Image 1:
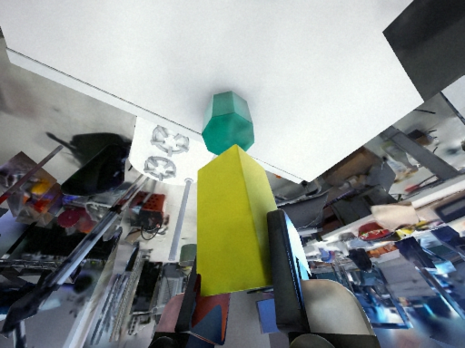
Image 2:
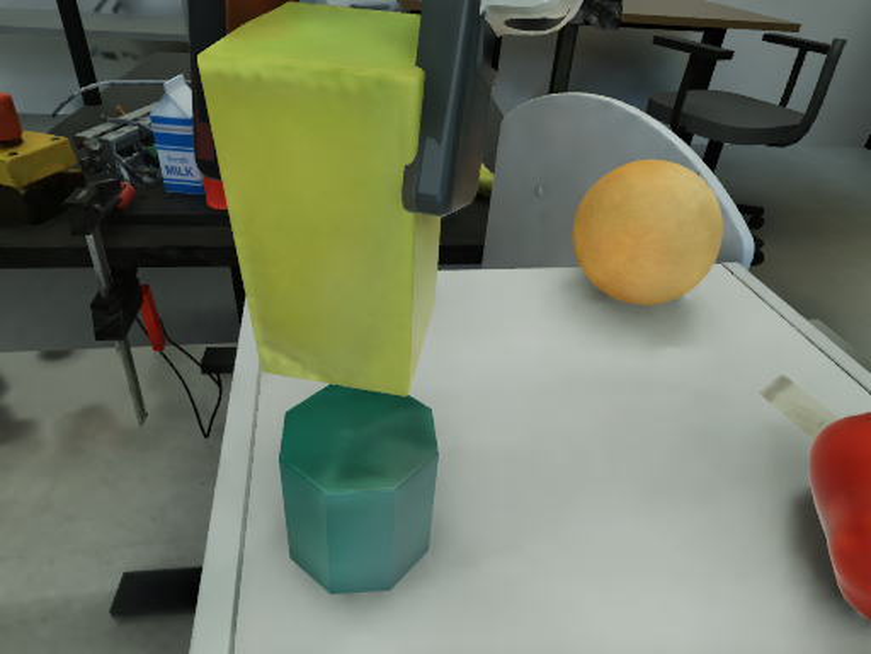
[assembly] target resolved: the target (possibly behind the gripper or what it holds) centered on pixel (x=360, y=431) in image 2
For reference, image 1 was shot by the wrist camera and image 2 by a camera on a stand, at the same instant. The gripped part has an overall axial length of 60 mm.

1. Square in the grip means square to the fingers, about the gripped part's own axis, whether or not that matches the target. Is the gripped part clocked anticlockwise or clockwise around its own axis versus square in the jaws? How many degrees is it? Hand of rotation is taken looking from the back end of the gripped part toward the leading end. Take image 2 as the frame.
6.4 degrees anticlockwise
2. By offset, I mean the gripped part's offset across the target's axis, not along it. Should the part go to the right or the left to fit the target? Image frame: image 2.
It should go to the right.
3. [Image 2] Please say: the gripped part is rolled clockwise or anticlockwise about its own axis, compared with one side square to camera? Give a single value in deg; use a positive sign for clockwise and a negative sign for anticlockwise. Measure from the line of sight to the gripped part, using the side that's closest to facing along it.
18.0
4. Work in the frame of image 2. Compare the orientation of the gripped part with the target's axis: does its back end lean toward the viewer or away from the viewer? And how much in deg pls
6.8 degrees toward
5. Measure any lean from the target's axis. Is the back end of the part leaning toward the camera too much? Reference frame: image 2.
Yes
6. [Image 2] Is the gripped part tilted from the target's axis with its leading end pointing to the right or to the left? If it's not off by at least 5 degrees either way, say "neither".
neither
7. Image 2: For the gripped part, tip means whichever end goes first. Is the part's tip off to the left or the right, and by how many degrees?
The right, 1.9°
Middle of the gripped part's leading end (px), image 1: (231, 169)
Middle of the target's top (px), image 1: (229, 138)
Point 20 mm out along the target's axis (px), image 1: (230, 156)
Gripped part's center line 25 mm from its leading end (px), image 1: (237, 206)
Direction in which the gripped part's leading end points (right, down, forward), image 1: [-0.13, -0.79, 0.60]
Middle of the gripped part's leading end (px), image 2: (354, 335)
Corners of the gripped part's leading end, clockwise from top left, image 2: (310, 283), (435, 302), (408, 399), (260, 373)
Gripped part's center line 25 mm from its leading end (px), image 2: (349, 236)
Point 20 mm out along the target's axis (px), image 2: (360, 366)
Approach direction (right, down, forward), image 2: [-0.07, 0.82, 0.57]
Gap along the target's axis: 2.96 cm
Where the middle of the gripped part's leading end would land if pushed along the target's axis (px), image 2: (355, 435)
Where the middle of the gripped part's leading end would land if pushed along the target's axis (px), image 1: (229, 140)
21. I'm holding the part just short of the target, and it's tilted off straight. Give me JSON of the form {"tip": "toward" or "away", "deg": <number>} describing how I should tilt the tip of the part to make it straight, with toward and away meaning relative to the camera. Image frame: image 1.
{"tip": "away", "deg": 5.6}
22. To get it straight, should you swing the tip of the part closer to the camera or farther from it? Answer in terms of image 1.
farther
